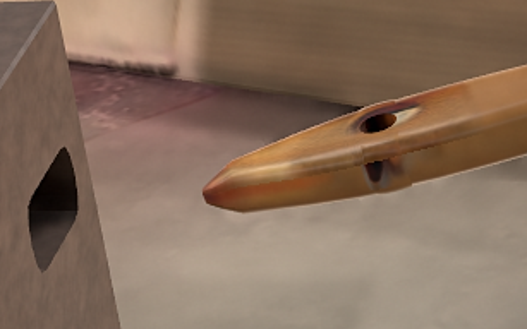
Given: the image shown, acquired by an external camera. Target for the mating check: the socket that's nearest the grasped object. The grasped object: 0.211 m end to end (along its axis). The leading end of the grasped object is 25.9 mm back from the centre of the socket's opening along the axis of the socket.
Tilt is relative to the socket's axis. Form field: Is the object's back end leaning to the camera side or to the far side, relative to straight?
The back end leans 9° to the far side.
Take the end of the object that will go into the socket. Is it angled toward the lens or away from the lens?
Toward the lens
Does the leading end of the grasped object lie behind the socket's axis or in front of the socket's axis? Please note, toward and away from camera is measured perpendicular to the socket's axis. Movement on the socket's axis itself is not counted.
Behind
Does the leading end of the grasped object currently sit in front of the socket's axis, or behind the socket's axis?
Behind
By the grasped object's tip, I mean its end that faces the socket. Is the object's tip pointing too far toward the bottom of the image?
Yes
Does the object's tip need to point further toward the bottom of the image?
No
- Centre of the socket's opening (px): [53, 209]
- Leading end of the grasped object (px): [204, 196]
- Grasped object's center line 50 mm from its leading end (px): [489, 119]
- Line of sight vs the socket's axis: 70°
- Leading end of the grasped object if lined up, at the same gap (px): [197, 207]
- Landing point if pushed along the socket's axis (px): [60, 198]
